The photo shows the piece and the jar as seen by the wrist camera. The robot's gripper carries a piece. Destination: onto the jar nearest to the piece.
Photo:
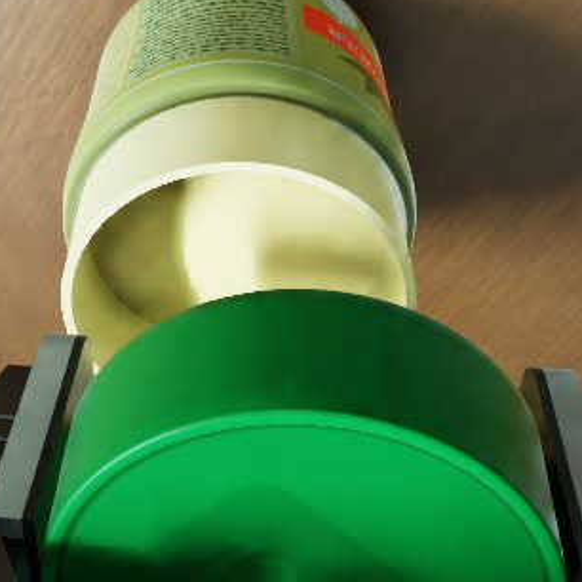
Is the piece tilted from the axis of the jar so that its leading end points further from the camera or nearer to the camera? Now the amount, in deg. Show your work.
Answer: Leading end at x=300, y=480
10 mm back along its center line: x=299, y=533
If it were straight, that would be at x=303, y=537
The difference has a component of 4.0 px nearer to the camera
At about 4.52 px/mm, that's 4.0 / 4.52 = 0.9 mm
Its tail end leans asin(0.9 / 10) = 5° that way, so its leading end points further from the camera
=> 5 degrees further
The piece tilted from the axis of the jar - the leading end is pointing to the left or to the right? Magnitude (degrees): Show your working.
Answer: Leading end at x=300, y=480
10 mm back along its center line: x=299, y=533
If it were straight, that would be at x=303, y=537
The difference has a component of 3.9 px to the left
At about 7.27 px/mm, that's 3.9 / 7.27 = 0.5 mm
Its tail end leans asin(0.5 / 10) = 3° that way, so its leading end points to the right
=> 3 degrees right
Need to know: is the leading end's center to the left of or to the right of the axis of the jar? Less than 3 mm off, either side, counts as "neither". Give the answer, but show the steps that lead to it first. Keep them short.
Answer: Leading end at x=300, y=480, jar at x=237, y=310
Gap along the axis ≈ 36.7 mm
Pushed straight on, it lands at x=291, y=313
Its miss has a component of 53.7 px to the right
Scale that way ≈ 5.76 px/mm
Offset = 53.7 / 5.76 = 9.3 mm
=> right
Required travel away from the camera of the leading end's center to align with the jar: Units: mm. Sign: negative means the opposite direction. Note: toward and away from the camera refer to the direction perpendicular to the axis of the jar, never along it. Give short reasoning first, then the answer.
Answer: Leading end at x=300, y=480, jar at x=237, y=310
Gap along the axis ≈ 36.7 mm
Pushed straight on, it lands at x=291, y=313
Its miss has a component of 3.7 px further from the camera
Scale that way ≈ 4.33 px/mm
Offset = 3.7 / 4.33 = 0.9 mm
=> -0.9
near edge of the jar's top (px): x=231, y=160
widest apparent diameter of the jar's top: 354 px
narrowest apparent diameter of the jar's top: 265 px
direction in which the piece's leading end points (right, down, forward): [0.08, -0.53, 0.84]
